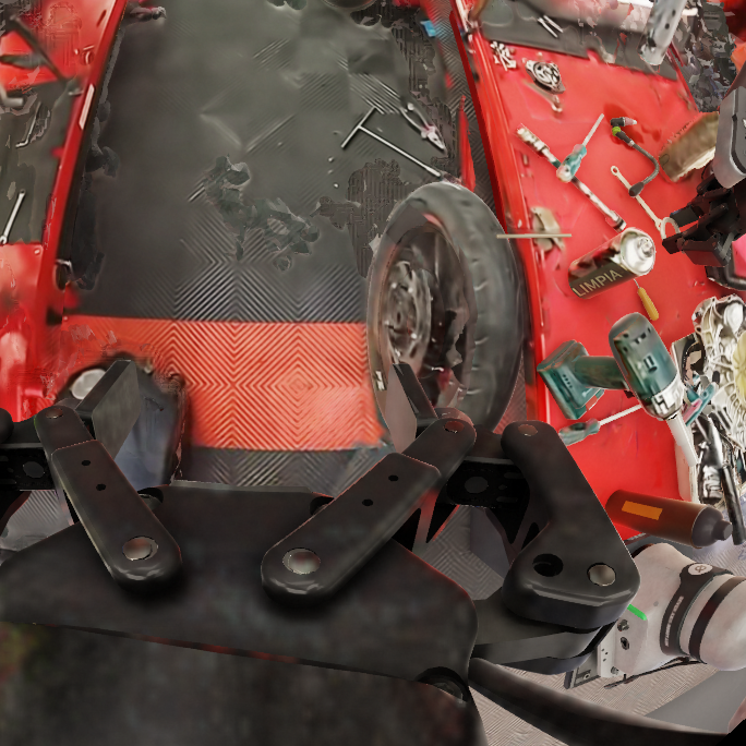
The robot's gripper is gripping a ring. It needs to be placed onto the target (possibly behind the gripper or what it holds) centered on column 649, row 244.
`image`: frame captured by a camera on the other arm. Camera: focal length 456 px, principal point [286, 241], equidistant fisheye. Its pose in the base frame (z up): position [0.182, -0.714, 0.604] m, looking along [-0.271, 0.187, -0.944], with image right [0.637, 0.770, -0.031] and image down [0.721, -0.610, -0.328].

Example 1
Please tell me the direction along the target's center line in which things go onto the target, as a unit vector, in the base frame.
[0.00, 0.00, -1.00]
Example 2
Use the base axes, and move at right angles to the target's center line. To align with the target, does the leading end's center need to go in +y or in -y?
-y
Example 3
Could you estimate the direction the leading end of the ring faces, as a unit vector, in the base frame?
[-0.14, -0.03, -0.99]
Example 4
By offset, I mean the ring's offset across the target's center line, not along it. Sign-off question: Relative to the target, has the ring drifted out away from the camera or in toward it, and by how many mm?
Out away from the camera, 8.7 mm
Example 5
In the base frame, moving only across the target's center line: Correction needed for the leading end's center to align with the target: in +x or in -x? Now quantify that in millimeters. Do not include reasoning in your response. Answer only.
-x, 3.8 mm
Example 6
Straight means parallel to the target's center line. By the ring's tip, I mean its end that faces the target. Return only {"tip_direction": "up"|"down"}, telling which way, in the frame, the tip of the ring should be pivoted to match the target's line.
{"tip_direction": "down"}
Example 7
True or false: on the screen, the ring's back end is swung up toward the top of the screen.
False
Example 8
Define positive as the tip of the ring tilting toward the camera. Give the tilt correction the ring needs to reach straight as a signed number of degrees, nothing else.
-5
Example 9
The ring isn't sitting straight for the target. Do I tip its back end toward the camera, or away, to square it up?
Toward
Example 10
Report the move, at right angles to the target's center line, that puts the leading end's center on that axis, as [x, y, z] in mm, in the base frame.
[-3.8, -7.8, 0.0]
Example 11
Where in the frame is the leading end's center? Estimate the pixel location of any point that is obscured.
[669, 234]
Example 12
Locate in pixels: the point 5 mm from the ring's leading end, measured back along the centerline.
[671, 233]
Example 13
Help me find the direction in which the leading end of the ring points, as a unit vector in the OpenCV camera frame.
[-0.08, 0.24, 0.97]
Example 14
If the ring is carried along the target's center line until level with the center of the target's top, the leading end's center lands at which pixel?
[653, 242]
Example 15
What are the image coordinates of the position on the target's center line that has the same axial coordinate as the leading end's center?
[665, 235]
